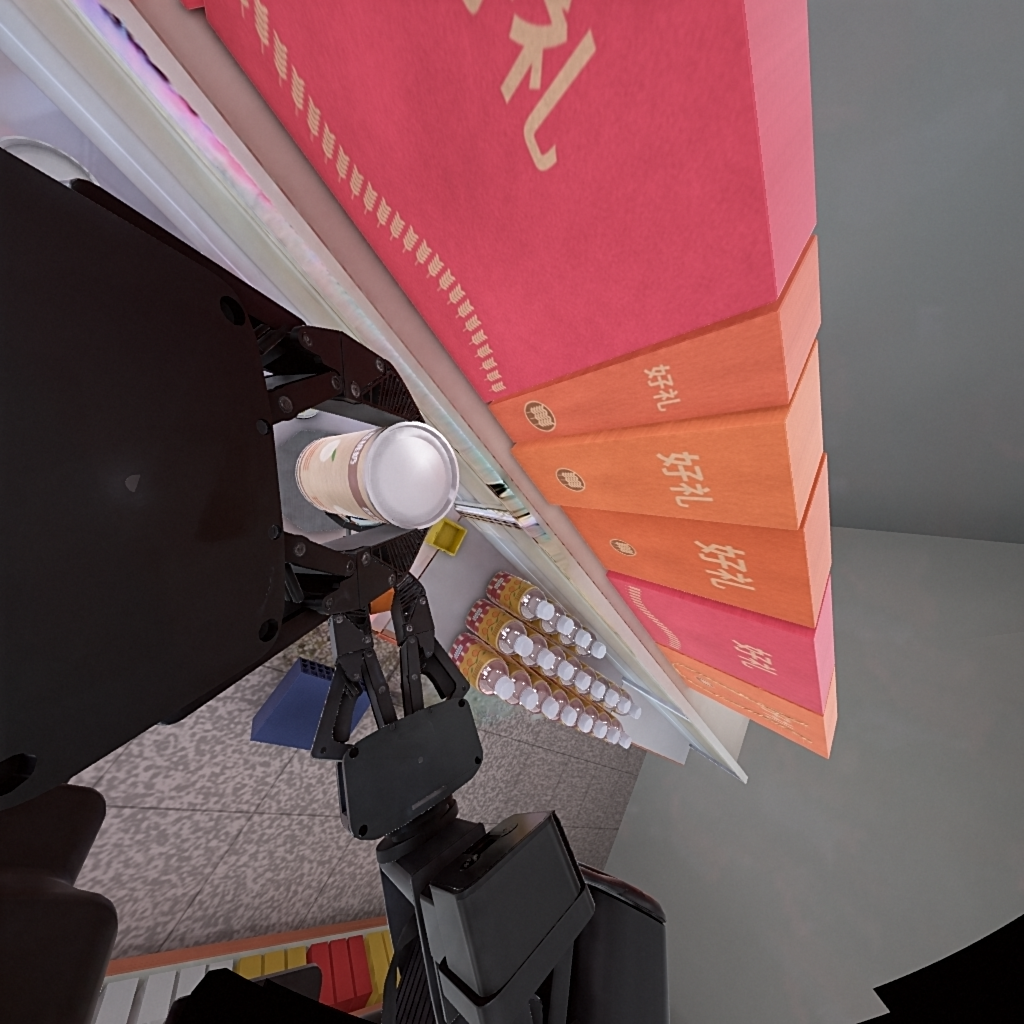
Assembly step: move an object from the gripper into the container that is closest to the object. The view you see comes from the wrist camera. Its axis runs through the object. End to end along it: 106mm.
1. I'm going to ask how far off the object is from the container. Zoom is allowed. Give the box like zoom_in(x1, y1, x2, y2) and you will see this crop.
zoom_in(150, 350, 460, 660)
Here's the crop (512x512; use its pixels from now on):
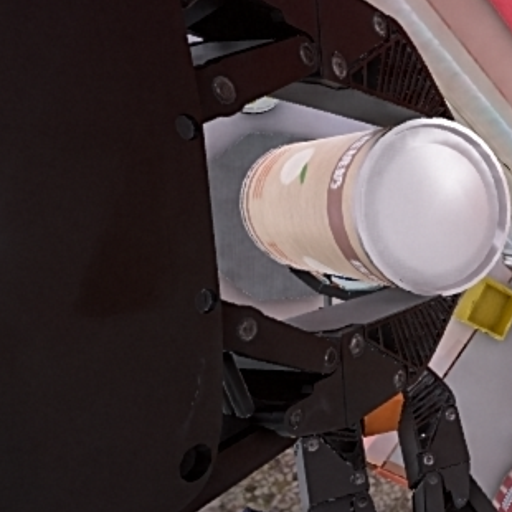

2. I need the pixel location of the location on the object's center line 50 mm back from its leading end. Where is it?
(365, 207)

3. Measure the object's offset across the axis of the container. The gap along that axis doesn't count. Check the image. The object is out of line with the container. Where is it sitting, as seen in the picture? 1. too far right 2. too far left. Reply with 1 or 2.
2

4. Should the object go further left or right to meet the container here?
right

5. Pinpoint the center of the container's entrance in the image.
(362, 227)

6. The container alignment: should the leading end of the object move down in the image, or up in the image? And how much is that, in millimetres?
Down, 10.8 mm

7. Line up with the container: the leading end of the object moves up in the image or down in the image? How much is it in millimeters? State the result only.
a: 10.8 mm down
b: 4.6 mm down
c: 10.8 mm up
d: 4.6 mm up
a

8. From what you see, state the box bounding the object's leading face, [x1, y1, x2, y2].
[240, 142, 376, 270]

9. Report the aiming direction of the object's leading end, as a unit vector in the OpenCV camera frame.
[-0.78, -0.08, 0.62]

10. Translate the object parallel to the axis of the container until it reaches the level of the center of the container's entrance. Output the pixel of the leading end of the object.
(312, 207)

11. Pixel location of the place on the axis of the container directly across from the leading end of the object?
(366, 228)
